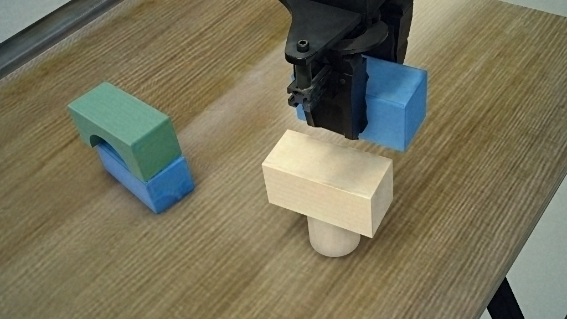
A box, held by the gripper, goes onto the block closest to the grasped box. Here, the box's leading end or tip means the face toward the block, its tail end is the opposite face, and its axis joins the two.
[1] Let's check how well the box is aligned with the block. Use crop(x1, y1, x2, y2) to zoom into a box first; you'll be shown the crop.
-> crop(200, 0, 490, 290)
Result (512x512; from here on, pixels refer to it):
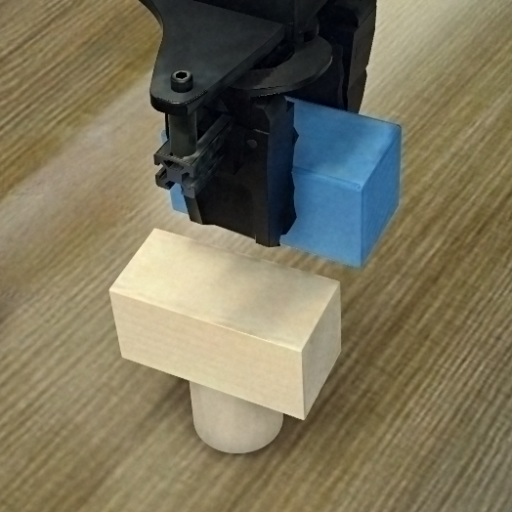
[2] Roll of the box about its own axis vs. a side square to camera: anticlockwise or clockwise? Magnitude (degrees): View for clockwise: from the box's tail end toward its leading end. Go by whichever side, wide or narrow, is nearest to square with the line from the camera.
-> 28.4 degrees clockwise
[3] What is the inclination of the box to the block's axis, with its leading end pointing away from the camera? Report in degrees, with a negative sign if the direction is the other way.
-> 0.9
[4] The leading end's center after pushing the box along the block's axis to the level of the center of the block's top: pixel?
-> (285, 250)
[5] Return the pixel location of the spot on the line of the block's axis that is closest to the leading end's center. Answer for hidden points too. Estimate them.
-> (219, 243)
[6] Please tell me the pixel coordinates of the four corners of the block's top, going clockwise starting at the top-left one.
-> (153, 226), (343, 281), (301, 351), (104, 288)
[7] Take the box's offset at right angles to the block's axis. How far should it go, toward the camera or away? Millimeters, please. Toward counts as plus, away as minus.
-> +13.4 mm
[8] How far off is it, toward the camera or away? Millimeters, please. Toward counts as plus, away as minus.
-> -13.4 mm
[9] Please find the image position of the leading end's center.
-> (284, 208)
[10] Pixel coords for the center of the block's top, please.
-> (222, 285)
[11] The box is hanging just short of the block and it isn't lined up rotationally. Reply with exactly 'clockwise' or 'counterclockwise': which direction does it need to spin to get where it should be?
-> counterclockwise
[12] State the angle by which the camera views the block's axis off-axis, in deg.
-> 46.4
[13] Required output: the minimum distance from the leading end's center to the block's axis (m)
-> 0.0229
